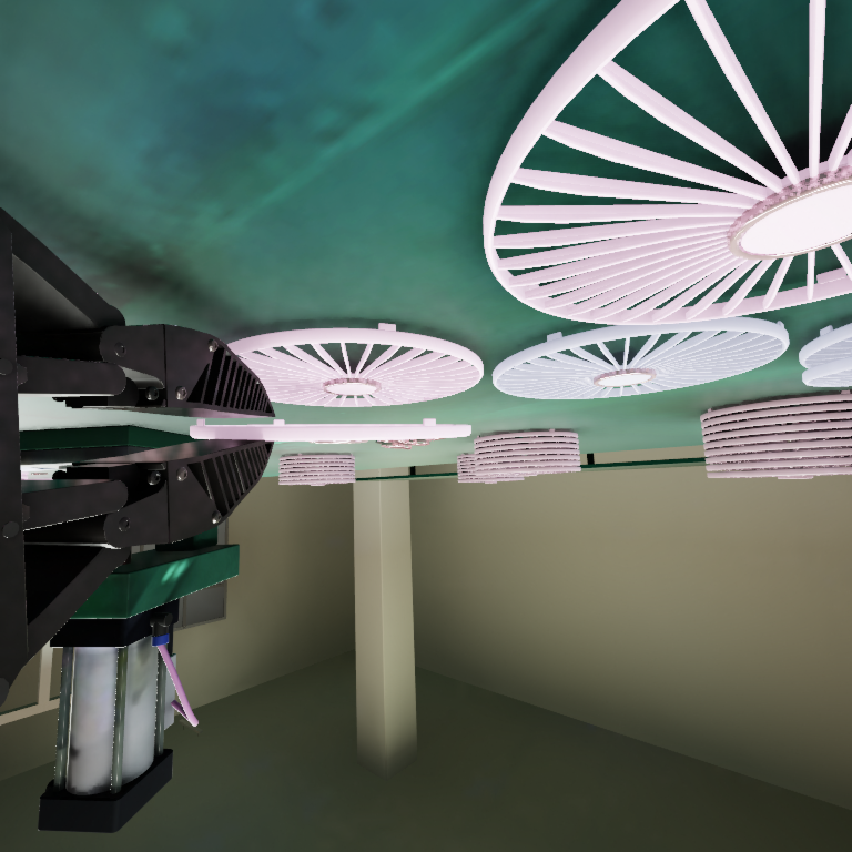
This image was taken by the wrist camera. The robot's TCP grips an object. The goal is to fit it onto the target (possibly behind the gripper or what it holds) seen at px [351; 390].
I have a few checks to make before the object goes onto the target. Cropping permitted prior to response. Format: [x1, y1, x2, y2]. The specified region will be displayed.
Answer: [130, 220, 500, 590]
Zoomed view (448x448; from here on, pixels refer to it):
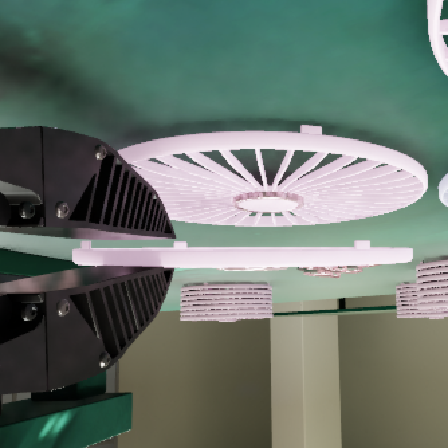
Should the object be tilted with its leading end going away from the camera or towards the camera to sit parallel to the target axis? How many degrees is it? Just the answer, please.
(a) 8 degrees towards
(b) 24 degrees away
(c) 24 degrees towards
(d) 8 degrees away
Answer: d
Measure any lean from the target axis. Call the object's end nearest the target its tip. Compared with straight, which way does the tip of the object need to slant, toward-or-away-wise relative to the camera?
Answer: Away from the camera
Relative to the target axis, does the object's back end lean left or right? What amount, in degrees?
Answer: left, 1 degree
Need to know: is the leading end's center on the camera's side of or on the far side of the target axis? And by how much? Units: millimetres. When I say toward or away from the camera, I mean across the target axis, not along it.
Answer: Can't tell exactly from this view: probably between 5.0 mm to the camera's side and 7.0 mm to the far side. I'd look again from closer, or from another side.
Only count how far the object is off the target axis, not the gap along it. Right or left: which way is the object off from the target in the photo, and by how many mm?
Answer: Left, 7.1 mm
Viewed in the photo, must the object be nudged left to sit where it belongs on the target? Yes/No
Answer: No
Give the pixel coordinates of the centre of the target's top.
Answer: (268, 206)
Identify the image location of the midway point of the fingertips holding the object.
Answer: (135, 252)
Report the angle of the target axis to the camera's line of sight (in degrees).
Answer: 78 degrees
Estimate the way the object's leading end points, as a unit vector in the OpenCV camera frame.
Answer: [0.00, -1.00, -0.01]
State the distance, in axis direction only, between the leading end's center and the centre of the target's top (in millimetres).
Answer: 15.4 mm
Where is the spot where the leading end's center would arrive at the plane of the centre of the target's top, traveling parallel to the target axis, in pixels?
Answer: (252, 207)
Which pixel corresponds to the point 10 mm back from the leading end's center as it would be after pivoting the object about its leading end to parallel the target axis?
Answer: (252, 263)
